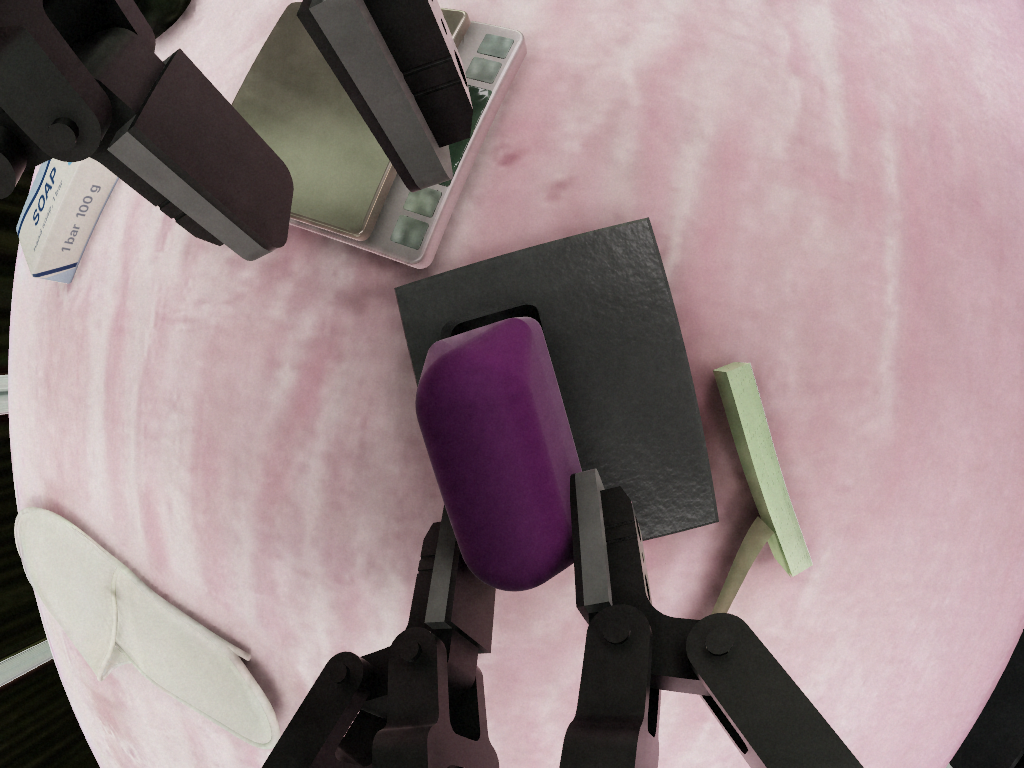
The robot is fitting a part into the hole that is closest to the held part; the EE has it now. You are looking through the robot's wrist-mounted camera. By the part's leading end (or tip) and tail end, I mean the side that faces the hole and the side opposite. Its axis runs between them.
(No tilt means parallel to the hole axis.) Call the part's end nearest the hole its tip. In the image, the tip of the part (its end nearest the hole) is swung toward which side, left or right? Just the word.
right

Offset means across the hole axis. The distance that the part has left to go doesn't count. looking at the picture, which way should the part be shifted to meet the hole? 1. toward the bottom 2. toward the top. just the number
2

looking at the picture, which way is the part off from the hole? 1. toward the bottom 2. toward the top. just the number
1

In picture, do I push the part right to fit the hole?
No

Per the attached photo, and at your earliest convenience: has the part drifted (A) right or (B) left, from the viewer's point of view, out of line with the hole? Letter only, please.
A

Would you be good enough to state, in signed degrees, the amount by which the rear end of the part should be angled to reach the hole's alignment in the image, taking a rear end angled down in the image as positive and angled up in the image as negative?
-6°

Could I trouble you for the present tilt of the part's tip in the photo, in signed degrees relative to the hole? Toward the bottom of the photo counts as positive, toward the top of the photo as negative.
-6°

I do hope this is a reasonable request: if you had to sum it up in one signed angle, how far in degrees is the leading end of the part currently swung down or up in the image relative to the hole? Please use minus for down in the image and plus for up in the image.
+6°
